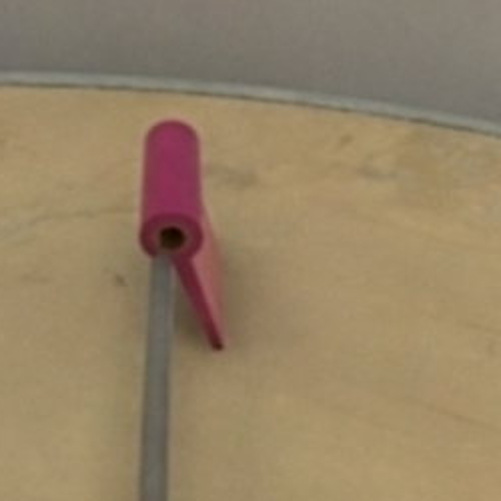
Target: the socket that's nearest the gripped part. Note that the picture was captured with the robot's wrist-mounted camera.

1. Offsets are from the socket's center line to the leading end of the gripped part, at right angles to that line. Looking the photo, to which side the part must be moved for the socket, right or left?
Right
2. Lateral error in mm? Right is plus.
-2.3 mm
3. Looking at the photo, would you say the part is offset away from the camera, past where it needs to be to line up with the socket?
Yes
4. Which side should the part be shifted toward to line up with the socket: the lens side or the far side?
the lens side
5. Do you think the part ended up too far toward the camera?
No
